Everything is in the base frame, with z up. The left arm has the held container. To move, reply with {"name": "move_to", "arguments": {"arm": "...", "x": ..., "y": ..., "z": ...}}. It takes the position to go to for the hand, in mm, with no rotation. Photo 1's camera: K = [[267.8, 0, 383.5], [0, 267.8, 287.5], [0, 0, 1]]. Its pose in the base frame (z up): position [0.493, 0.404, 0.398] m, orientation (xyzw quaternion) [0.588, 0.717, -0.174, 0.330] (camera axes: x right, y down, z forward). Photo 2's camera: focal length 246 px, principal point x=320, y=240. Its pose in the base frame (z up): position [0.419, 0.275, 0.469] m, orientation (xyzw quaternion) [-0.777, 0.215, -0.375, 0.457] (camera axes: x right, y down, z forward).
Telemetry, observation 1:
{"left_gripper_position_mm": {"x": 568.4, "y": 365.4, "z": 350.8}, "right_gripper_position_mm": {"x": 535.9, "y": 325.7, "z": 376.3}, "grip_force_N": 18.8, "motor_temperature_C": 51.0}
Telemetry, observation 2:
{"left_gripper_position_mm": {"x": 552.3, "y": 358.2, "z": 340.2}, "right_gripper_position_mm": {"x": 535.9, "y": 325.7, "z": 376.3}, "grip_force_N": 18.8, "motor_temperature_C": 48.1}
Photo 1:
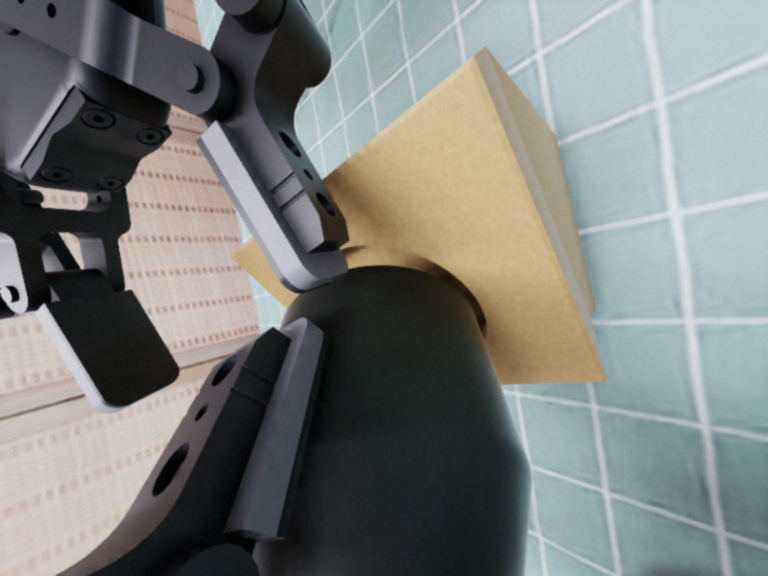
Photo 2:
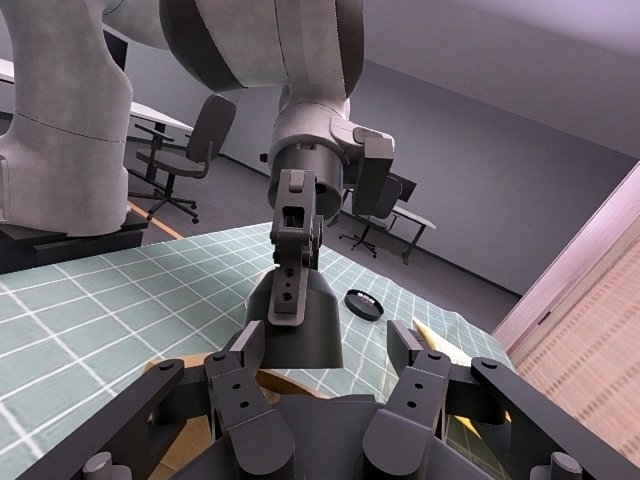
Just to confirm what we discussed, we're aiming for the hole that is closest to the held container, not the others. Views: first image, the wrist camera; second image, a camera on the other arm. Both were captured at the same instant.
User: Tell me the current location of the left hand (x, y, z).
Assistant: {"x": 552.3, "y": 358.2, "z": 340.2}
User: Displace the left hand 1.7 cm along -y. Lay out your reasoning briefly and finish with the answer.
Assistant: Now at {"x": 552.3, "y": 358.2, "z": 340.2}
Move by {"x": 0.0, "y": -17.0, "z": 0.0}
x: 552.3 + 0.0 = 552.3
y: 358.2 - 17.0 = 341.2
z: 340.2 + 0.0 = 340.2
So: {"name": "move_to", "arguments": {"arm": "left", "x": 552.3, "y": 341.2, "z": 340.2}}
